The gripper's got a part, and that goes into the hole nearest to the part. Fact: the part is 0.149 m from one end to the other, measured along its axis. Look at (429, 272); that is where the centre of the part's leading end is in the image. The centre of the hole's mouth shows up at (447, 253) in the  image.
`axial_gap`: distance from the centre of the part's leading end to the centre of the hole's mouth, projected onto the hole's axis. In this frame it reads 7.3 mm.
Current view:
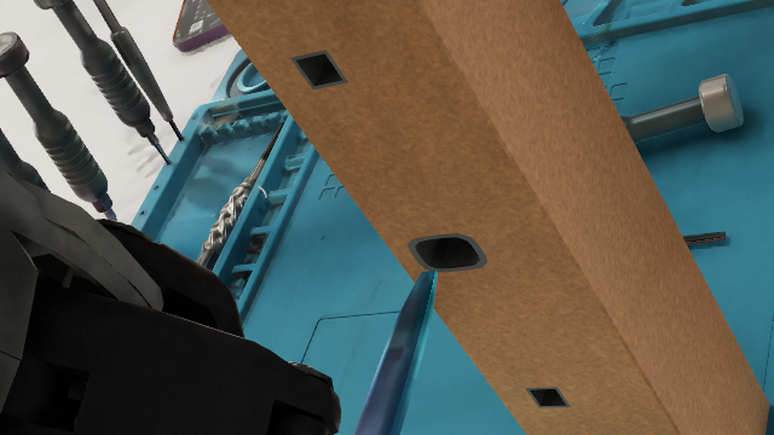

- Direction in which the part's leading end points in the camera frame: [0.28, -0.76, 0.58]
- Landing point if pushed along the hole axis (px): (439, 244)
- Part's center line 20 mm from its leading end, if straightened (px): (399, 356)
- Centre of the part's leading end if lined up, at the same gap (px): (437, 281)
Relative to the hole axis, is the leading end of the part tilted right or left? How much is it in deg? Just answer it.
1° left
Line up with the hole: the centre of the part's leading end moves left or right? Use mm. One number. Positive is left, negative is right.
-2.0
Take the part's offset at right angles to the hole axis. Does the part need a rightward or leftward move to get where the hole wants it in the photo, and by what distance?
Rightward, 2.0 mm
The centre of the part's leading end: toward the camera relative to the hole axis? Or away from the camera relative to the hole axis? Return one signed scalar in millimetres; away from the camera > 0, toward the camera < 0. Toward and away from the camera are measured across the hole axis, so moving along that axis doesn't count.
-2.0
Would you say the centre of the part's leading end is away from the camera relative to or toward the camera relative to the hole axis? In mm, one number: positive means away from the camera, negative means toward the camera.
-2.0
